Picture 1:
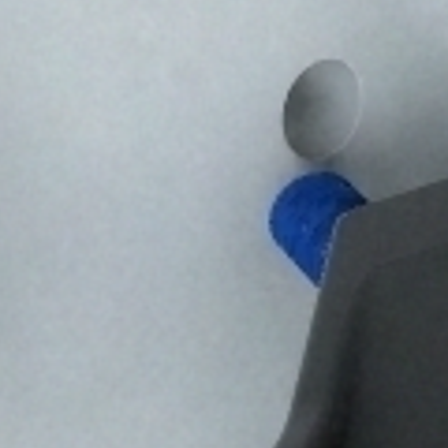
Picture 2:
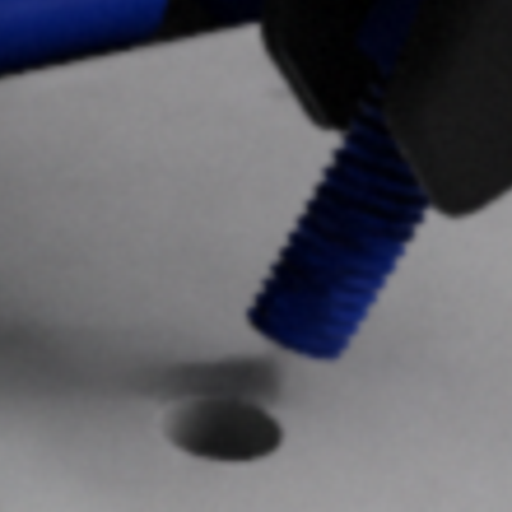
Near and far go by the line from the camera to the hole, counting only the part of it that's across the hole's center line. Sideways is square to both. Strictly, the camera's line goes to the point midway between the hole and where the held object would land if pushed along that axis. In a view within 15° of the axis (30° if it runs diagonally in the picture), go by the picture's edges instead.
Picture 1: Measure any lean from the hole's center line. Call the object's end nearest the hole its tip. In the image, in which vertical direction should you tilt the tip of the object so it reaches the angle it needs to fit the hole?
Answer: Down

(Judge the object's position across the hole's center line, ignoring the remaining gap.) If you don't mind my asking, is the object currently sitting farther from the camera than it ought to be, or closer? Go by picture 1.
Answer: closer

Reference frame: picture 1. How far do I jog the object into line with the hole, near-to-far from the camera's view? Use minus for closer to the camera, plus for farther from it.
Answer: +1.2 mm

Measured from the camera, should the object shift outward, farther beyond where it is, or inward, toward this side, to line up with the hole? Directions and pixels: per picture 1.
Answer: Outward

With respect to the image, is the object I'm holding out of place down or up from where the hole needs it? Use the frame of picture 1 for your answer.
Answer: down

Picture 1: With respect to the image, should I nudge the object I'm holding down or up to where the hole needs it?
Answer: up

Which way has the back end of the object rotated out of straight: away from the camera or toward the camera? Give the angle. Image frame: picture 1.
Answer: Toward the camera, 11°

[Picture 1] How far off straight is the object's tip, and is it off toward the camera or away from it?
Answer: 11°, away from the camera
